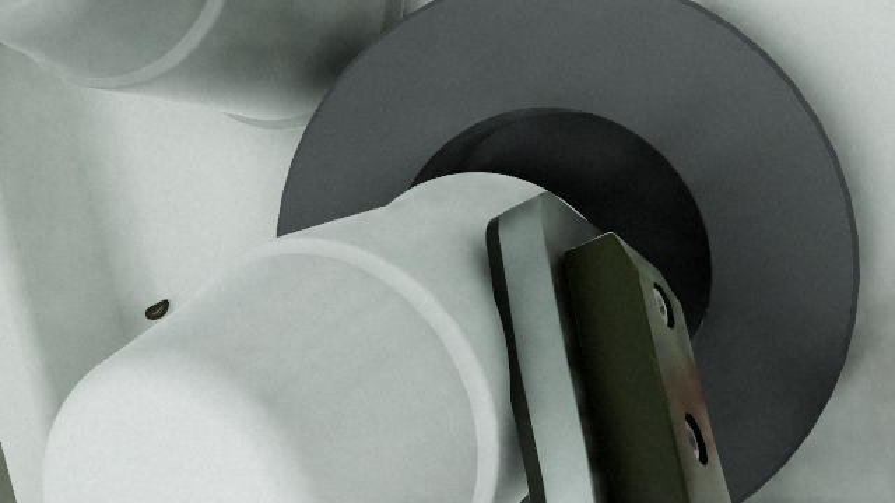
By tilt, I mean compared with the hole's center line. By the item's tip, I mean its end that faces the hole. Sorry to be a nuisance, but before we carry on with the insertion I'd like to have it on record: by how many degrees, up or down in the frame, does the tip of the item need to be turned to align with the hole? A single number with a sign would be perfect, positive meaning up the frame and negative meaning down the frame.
-5°
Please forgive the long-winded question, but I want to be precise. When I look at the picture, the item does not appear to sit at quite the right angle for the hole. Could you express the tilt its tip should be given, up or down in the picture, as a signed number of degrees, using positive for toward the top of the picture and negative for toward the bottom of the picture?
-5°
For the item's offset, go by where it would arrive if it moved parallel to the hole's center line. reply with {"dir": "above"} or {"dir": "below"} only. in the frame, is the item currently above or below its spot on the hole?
{"dir": "below"}
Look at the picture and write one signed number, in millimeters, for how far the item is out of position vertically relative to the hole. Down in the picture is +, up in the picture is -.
+7.4 mm
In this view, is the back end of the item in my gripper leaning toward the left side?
Yes
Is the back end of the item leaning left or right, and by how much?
Left, 8°
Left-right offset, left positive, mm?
7.2 mm
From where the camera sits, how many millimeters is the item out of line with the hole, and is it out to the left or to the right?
7.2 mm, to the left
